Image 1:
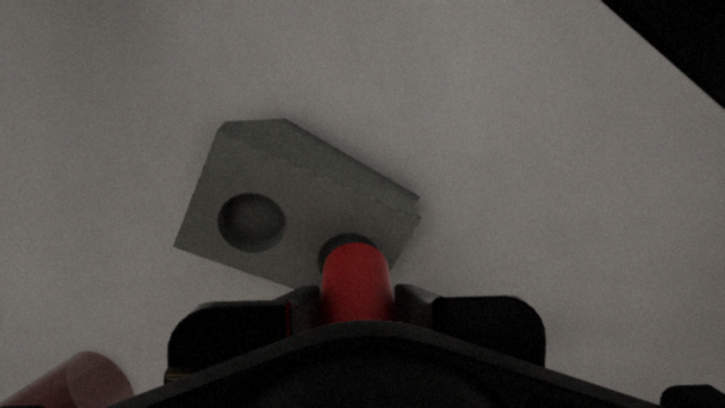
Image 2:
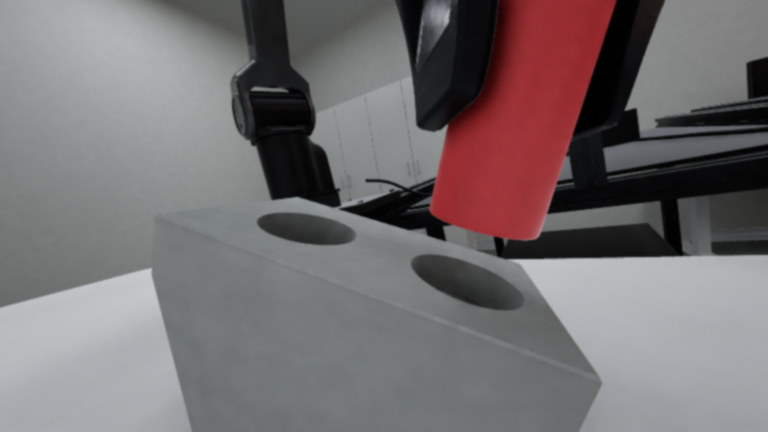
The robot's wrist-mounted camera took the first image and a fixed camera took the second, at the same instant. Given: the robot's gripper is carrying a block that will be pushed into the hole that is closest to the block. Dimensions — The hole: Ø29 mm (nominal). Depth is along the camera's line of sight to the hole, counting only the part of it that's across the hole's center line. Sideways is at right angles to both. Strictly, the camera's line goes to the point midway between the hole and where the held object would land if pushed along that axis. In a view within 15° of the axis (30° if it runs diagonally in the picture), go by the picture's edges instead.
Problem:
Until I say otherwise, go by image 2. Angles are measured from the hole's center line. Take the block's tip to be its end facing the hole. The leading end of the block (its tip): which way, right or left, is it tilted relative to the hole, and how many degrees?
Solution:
Right, 2°
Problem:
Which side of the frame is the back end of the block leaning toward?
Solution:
Left
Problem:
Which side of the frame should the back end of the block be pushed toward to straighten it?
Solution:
Right
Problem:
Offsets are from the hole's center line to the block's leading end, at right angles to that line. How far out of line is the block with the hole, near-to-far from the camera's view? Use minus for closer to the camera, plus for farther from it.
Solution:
+4.7 mm
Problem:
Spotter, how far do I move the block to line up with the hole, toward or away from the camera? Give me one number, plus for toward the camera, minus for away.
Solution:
+4.7 mm
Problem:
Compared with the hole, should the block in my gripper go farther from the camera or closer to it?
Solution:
It should go closer to the camera.
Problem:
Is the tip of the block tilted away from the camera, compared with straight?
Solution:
Yes
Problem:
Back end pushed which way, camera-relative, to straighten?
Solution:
Away from the camera.
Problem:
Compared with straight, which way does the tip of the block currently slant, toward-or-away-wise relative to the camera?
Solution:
Away from the camera
